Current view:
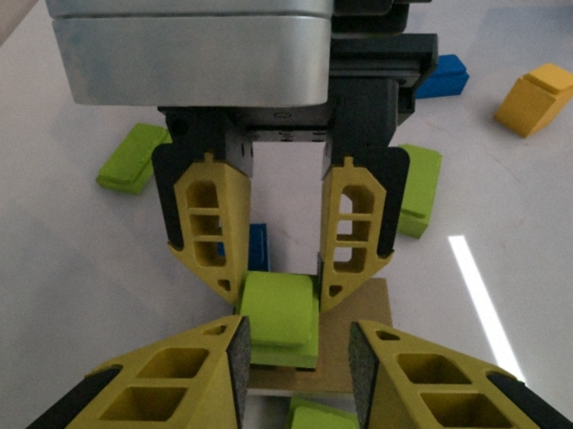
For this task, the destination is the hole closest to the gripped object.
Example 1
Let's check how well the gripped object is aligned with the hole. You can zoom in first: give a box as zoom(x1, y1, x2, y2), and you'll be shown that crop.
zoom(210, 280, 340, 410)
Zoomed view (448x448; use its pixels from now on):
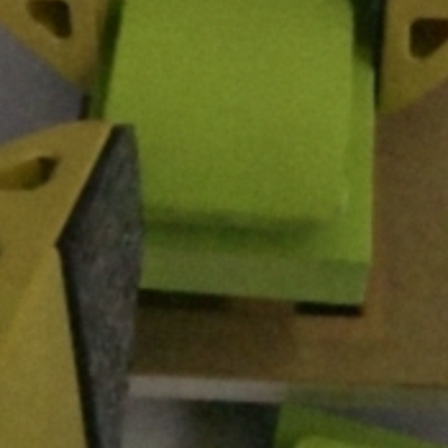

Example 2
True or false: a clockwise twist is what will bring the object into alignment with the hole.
False

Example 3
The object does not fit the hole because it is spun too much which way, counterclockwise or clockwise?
clockwise

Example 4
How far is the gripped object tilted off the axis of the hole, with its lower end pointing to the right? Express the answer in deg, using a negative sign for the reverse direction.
0

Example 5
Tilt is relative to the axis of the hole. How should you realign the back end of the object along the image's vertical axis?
Tilt it down

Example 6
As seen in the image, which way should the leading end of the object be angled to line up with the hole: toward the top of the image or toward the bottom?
top

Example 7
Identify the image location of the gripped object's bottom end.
(238,158)

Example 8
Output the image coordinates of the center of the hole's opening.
(242,177)

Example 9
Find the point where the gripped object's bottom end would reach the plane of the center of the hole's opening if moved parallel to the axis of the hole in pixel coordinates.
(241,177)

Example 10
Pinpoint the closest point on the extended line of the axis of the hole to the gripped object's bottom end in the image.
(239,158)
